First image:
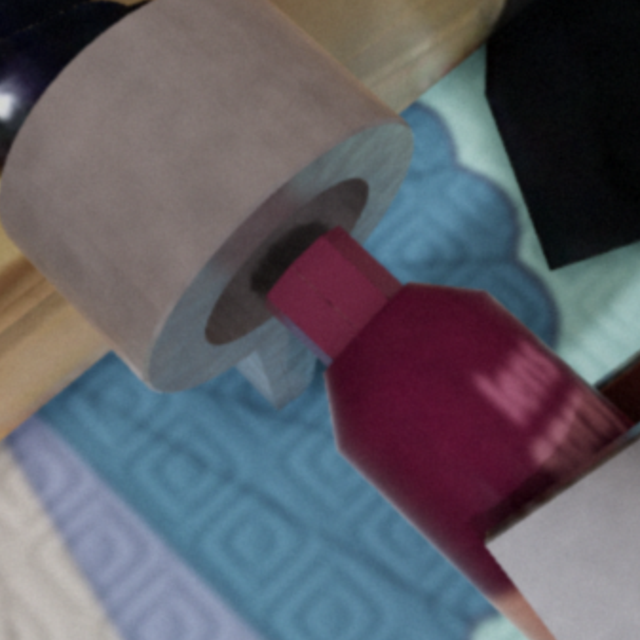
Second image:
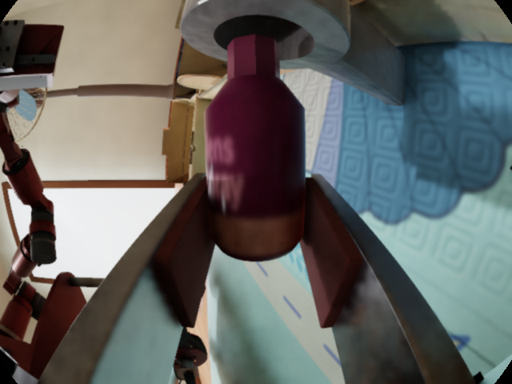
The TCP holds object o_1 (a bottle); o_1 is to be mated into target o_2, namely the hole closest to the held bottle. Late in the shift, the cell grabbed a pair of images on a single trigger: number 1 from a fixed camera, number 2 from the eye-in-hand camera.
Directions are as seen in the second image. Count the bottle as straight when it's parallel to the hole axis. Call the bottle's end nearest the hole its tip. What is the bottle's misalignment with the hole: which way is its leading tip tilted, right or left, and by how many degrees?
Left, 8 degrees
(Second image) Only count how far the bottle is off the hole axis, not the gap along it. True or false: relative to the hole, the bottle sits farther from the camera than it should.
False
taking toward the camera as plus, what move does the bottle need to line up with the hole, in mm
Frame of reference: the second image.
-1 mm
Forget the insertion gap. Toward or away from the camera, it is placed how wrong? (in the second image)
Too much toward the camera
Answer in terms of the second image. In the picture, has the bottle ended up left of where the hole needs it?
Yes
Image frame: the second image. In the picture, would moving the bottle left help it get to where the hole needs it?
No
